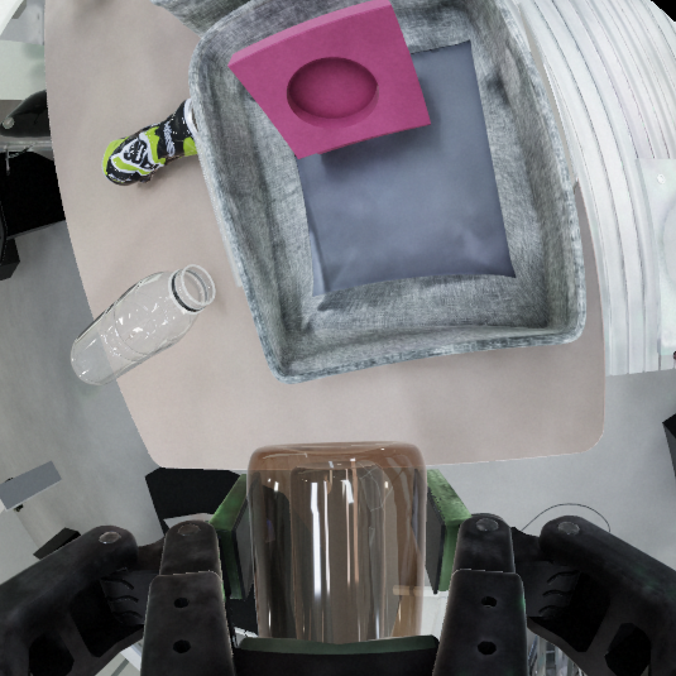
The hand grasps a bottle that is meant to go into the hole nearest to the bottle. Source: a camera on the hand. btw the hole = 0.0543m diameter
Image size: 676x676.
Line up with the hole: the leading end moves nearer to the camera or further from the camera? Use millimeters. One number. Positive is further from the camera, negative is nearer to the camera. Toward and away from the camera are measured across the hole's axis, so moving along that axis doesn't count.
11
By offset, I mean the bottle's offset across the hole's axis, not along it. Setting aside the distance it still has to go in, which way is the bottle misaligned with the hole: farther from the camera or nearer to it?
Nearer
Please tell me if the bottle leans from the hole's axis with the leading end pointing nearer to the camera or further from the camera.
nearer
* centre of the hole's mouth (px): (332, 94)
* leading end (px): (335, 443)
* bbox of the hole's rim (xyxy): [286, 57, 379, 128]
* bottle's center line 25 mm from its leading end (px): (337, 526)
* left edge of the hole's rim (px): (286, 97)
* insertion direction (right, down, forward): [0.00, -0.98, 0.21]
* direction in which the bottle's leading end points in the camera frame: [-0.03, -0.99, 0.10]
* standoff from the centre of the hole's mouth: 198 mm
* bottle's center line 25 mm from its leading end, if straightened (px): (336, 528)
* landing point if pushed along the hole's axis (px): (326, 80)
